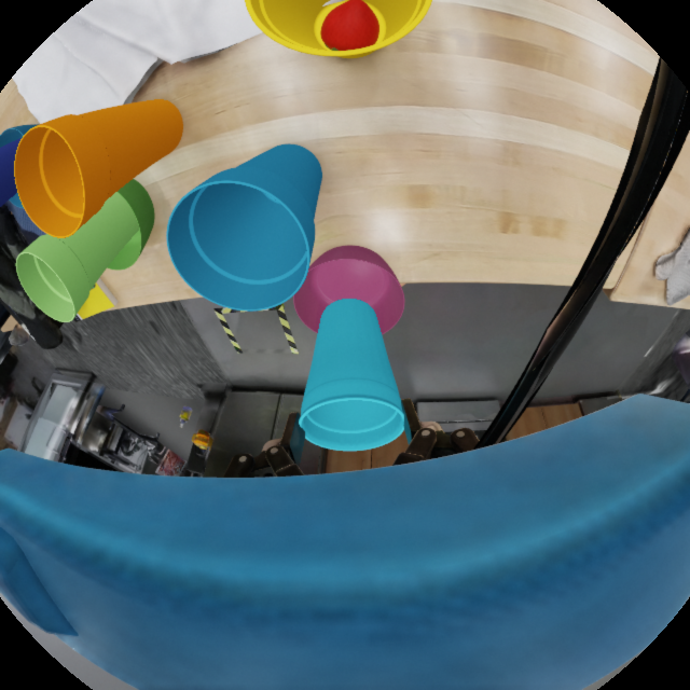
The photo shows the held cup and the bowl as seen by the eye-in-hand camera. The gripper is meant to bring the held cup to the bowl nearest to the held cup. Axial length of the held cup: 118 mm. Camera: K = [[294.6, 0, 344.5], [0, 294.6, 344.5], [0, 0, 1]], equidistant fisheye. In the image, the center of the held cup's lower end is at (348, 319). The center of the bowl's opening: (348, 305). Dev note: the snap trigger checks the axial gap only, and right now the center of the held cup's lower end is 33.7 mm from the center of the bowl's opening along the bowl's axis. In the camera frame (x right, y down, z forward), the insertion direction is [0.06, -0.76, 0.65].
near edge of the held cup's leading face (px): (350, 297)
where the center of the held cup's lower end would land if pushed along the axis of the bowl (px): (350, 297)
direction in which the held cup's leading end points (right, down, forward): [-0.01, -0.70, 0.71]
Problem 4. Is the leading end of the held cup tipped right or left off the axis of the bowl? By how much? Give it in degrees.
4° left
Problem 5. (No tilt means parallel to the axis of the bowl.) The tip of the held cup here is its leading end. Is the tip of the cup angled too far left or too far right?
Too far left
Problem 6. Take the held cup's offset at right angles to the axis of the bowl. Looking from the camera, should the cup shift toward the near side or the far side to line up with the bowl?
Far side
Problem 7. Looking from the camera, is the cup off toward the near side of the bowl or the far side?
Near side
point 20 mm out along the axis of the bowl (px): (347, 318)
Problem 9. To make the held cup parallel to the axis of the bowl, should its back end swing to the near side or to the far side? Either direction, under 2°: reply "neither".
far side
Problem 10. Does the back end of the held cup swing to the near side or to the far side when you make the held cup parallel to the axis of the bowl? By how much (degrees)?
5° to the far side
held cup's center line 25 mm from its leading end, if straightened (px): (347, 338)
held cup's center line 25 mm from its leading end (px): (349, 337)
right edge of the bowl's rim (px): (402, 309)
